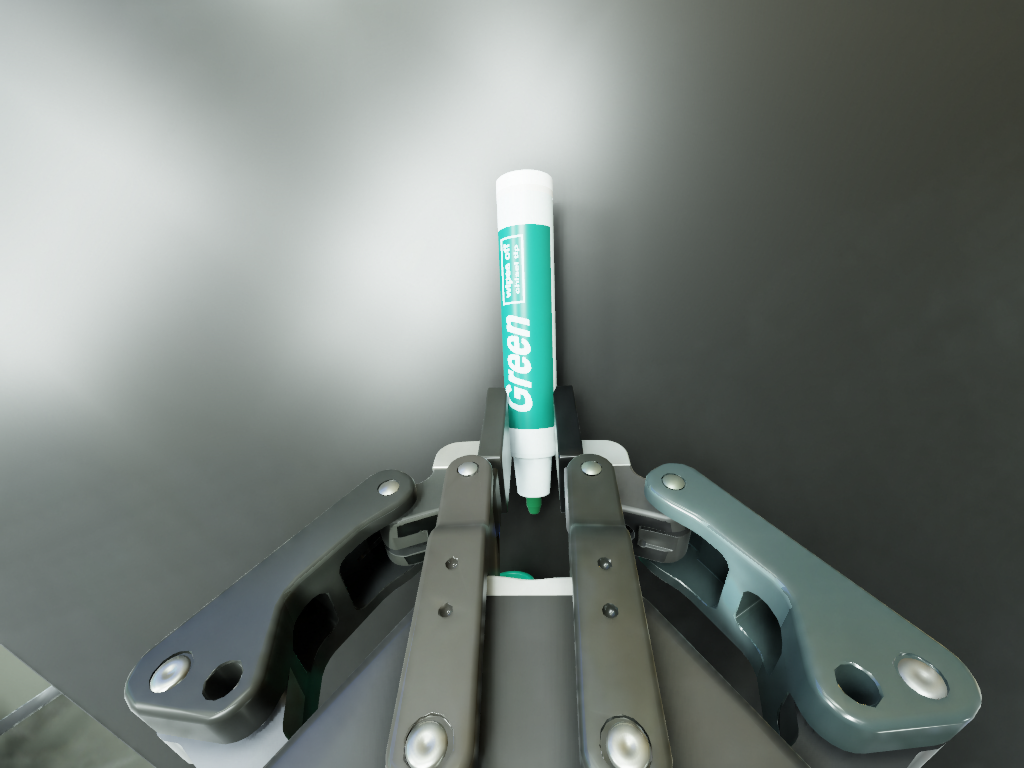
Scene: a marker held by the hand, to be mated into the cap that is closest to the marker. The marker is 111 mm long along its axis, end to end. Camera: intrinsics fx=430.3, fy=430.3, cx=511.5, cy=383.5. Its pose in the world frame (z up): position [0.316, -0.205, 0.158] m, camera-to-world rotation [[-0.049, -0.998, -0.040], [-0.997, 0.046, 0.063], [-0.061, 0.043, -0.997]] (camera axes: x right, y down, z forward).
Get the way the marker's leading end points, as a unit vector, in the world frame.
[-1.00, 0.02, -0.02]
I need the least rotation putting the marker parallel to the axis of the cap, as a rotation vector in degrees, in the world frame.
[0, 1, 1]
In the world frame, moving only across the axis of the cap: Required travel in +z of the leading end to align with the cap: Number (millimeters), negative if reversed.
-2.1
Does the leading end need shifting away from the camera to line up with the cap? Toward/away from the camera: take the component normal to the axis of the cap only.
Yes
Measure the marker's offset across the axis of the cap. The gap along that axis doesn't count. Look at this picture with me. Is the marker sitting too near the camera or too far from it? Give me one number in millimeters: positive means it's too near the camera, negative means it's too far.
+2.6 mm
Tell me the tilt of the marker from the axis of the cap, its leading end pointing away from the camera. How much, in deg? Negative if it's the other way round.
+1
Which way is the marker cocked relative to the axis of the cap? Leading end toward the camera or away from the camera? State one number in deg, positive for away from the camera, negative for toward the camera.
+1
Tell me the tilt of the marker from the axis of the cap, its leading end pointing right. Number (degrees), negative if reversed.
-1
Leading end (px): [534, 513]
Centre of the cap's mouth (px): [511, 581]
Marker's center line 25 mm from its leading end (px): [532, 441]
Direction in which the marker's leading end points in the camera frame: [0.03, 1.00, 0.06]
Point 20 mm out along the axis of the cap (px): [508, 525]
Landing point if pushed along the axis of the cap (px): [537, 583]
